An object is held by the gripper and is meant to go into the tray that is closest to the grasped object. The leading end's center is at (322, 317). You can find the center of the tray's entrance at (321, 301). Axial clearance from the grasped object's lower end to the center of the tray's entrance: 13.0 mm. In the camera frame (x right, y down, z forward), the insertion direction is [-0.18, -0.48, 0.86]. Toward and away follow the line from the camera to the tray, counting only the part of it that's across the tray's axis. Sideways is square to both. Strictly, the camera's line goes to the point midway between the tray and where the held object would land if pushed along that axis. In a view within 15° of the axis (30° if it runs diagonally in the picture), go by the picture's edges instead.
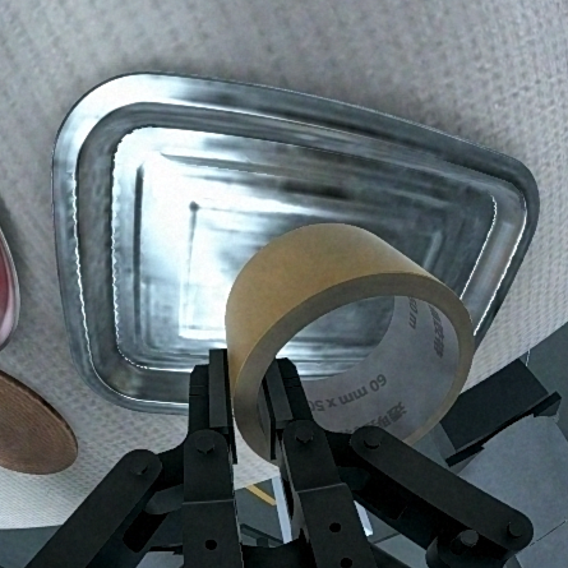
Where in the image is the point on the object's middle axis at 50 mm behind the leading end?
(360, 382)
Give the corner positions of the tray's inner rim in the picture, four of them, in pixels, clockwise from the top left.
(80, 99), (538, 191), (437, 396), (99, 395)
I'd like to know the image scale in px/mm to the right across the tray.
2.0
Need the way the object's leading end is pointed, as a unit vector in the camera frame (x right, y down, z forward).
[-0.19, -0.35, 0.92]
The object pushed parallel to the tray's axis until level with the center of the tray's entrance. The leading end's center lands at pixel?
(315, 301)
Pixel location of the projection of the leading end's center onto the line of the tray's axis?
(328, 316)
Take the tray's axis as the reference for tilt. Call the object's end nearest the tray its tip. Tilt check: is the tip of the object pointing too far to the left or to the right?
left
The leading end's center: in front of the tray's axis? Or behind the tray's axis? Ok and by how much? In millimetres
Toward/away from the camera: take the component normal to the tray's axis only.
In front, 1 mm
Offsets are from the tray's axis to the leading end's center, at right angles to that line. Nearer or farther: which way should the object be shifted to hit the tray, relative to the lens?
Farther
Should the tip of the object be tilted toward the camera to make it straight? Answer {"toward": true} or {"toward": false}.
{"toward": true}
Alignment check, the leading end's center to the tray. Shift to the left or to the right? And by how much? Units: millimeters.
Right, 3 mm
